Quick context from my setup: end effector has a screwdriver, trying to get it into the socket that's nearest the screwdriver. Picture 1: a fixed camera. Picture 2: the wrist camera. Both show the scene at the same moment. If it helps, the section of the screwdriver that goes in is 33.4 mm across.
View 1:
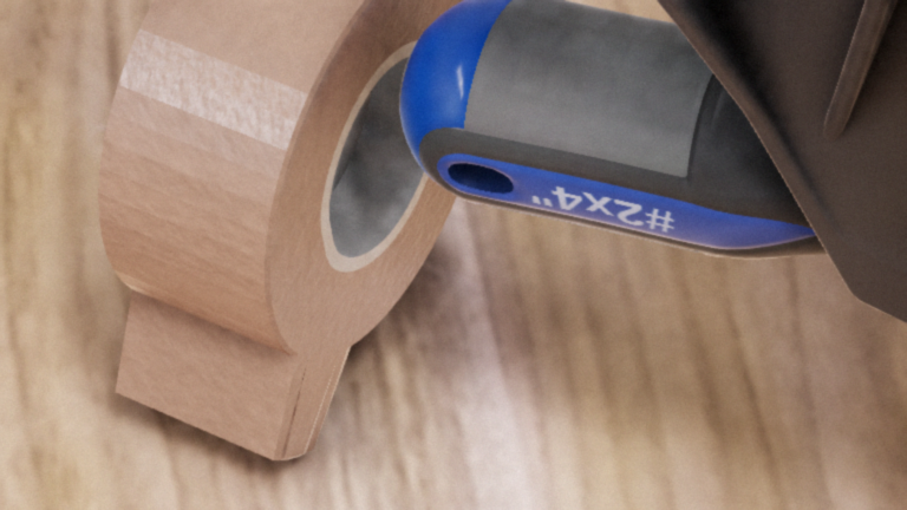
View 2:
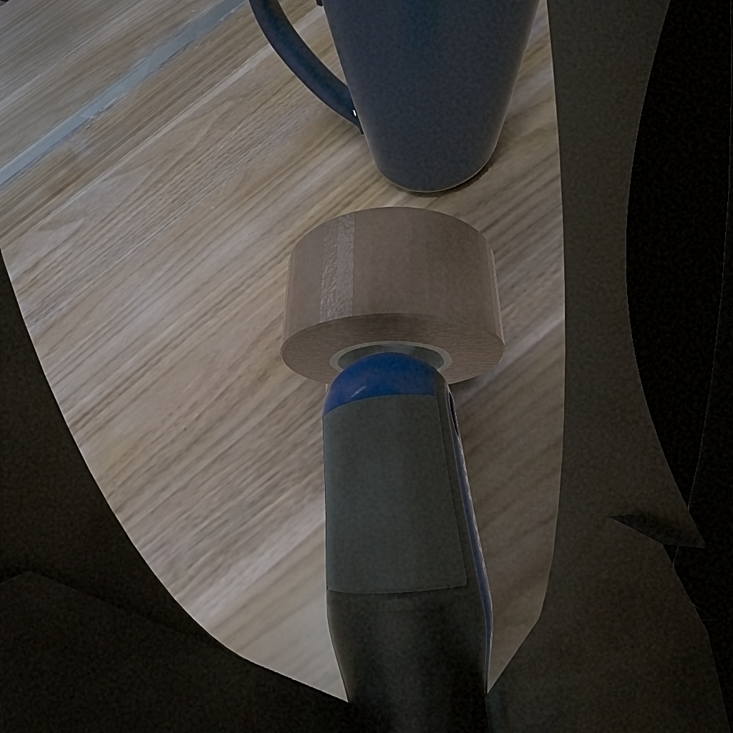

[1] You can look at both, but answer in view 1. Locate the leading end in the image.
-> (415, 80)
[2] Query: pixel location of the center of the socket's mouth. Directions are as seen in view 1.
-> (386, 156)
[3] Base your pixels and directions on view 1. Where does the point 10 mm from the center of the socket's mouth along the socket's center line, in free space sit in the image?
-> (439, 177)
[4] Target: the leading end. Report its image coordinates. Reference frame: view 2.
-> (382, 361)
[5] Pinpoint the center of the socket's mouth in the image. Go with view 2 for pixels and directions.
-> (390, 363)
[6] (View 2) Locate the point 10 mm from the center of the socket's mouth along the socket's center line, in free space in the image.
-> (390, 393)
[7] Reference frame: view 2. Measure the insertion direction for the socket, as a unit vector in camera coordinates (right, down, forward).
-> [0.01, -0.95, 0.31]
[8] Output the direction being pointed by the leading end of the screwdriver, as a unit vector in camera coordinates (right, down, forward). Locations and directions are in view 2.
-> [-0.07, -0.90, 0.42]
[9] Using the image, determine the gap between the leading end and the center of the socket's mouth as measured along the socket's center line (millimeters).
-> 5.3 mm
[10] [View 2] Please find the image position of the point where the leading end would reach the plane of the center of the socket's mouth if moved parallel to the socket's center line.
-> (382, 343)
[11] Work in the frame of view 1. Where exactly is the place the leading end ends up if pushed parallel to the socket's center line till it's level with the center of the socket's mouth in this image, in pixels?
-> (386, 69)
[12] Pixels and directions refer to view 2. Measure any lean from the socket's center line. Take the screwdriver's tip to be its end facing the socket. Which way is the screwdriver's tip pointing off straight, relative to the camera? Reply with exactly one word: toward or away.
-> away
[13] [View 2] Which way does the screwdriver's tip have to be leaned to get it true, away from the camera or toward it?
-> Toward
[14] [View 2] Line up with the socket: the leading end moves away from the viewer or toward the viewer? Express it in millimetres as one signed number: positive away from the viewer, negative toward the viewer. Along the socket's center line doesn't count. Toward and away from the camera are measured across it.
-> +17.9
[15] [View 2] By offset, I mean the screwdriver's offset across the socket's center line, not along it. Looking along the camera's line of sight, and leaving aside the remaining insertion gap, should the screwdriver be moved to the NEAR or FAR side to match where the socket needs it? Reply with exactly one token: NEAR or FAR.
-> FAR
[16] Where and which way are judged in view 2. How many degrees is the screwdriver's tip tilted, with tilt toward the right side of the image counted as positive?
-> -5°
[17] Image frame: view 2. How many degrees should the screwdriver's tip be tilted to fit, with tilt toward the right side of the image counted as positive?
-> 5°
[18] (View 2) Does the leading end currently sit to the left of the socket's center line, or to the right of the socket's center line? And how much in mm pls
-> left, 2.3 mm
